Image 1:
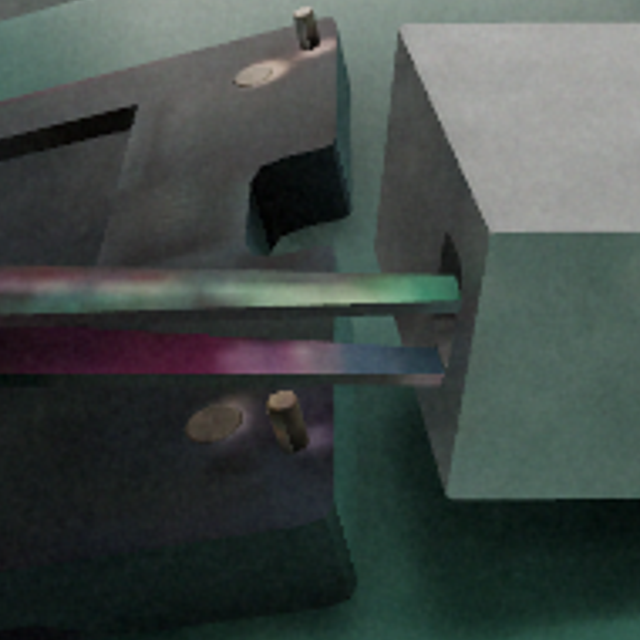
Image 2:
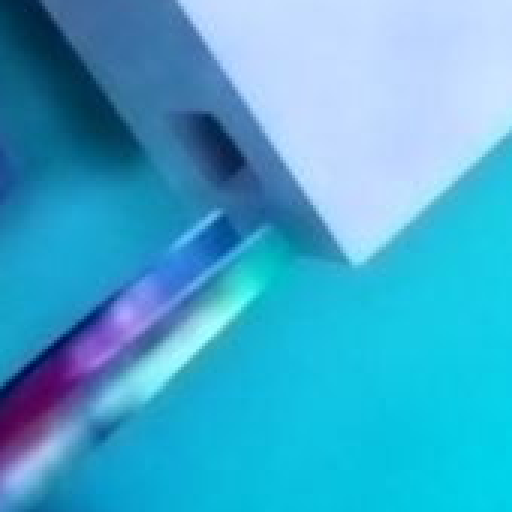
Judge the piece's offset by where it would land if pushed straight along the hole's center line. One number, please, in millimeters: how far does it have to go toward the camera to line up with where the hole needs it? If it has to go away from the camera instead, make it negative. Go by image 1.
-6 mm

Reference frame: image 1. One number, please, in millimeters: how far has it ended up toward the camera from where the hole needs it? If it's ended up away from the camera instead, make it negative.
+6 mm

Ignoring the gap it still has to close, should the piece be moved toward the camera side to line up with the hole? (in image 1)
No

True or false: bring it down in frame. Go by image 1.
False

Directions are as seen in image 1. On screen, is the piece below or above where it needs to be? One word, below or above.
below
